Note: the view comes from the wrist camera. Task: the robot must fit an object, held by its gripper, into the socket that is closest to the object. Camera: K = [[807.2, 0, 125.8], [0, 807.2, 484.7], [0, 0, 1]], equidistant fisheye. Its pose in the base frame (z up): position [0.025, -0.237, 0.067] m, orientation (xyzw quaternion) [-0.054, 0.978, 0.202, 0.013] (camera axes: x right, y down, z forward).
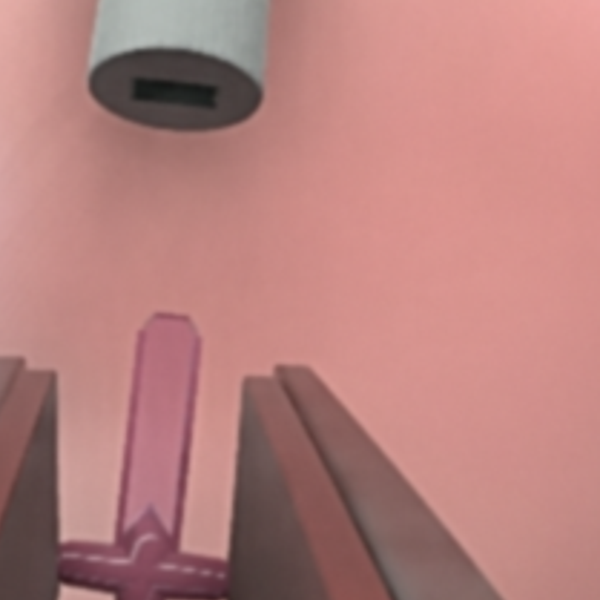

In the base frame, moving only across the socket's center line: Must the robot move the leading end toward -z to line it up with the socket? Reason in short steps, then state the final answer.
Move to the right ≈ -2.2 mm, along [-1.00, -0.01, 0.01]
Move away from the viewer ≈ 4.4 mm, along [-0.02, 0.42, -0.91]
z: -2.2 × 0.01 + 4.4 × -0.91 = -4.0 mm
Answer: Yes
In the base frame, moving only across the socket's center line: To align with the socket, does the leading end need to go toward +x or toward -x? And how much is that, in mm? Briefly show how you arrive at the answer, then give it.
Move to the right ≈ -2.2 mm, along [-1.00, -0.01, 0.01]
Move away from the viewer ≈ 4.4 mm, along [-0.02, 0.42, -0.91]
x: -2.2 × -1.0 + 4.4 × -0.02 = 2.1 mm
Answer: 2.1 mm +x
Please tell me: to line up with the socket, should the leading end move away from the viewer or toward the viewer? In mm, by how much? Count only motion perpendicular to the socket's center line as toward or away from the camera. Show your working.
Leading end at (171, 316), socket at (174, 93)
Gap along the axis ≈ 27.8 mm
Pushed straight in, it lands at (196, 76)
Its miss has a component of 19.0 px toward the viewer
Scale that way ≈ 4.31 px/mm
Offset = 19.0 / 4.31 = 4.4 mm
Answer: 4.4 mm away
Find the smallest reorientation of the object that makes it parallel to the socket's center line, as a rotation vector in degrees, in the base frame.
[1, 0, 0]
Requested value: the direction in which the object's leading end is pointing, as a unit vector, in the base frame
[0.00, -0.91, -0.41]
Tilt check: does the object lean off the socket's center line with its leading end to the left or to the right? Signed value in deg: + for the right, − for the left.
0
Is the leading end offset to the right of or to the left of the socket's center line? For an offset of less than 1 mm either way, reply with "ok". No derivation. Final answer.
Right
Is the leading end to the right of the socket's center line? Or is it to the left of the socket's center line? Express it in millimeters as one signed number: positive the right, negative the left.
+2.2
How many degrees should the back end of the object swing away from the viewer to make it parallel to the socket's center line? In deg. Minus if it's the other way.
-1
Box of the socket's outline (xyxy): [132, 77, 218, 108]
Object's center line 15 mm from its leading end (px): (155, 465)
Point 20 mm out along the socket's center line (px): (156, 254)
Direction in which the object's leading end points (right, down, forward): [0.11, -0.99, 0.01]
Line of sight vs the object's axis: 77°
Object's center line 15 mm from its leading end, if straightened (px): (155, 465)
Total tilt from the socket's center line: 1°
